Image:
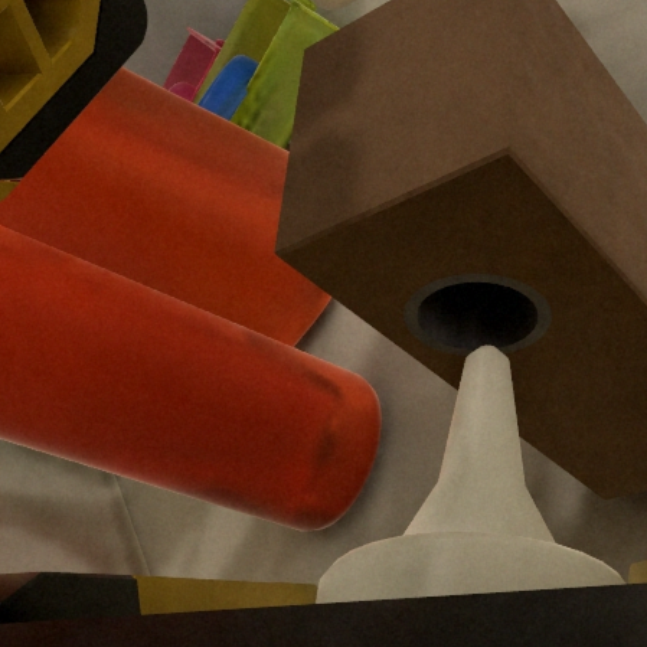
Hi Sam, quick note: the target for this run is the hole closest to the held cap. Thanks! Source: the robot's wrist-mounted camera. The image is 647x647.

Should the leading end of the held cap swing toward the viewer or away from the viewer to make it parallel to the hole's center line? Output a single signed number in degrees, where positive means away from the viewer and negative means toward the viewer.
-0.9
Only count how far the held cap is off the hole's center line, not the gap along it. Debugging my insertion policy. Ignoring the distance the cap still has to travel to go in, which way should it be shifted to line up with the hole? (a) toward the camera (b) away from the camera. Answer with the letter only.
b
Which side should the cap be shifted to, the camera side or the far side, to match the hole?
The far side, 3.5 mm.
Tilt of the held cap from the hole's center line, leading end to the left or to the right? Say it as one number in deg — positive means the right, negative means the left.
1.7
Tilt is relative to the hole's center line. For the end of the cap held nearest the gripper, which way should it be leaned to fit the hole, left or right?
right
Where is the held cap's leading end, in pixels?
(487, 350)
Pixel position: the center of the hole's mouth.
(477, 317)
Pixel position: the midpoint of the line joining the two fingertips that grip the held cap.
(477, 626)
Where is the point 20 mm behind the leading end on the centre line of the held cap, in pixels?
(482, 472)
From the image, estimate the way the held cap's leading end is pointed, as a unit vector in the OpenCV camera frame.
[0.05, -0.83, 0.55]
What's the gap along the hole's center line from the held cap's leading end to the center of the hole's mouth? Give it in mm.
8.3 mm
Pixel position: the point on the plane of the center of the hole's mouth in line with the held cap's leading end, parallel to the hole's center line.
(488, 304)
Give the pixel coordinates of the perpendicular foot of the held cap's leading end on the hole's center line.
(476, 363)
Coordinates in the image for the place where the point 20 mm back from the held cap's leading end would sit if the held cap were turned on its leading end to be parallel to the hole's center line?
(487, 473)
